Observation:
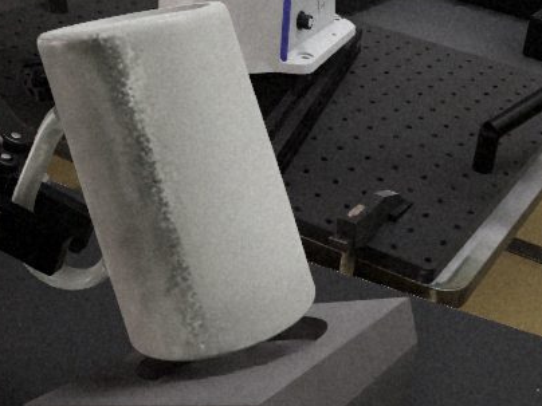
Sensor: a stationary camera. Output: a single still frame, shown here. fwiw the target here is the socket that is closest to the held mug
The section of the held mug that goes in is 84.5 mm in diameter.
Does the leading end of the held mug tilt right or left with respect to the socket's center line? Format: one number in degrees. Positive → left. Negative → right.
-3

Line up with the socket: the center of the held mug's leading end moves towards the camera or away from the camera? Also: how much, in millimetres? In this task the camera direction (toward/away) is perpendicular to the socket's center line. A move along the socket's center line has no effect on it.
Hard to tell from this view: somewhere between 8.0 mm towards and 3.0 mm away. I'd look again from closer, or from another side.

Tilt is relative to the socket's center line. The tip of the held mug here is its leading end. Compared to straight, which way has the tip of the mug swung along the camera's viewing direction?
Away from the camera

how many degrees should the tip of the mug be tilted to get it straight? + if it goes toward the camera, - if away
+14°

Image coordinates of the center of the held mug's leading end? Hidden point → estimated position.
[225, 311]

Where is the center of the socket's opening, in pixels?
[234, 345]

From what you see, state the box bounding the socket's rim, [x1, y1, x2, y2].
[135, 316, 327, 381]

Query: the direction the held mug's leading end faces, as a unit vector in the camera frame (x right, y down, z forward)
[0.14, 0.87, 0.48]

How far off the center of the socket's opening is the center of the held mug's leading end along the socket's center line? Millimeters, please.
16.5 mm

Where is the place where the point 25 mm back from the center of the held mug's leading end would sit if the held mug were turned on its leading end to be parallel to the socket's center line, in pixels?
[211, 258]

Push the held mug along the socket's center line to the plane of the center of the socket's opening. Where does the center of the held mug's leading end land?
[233, 345]
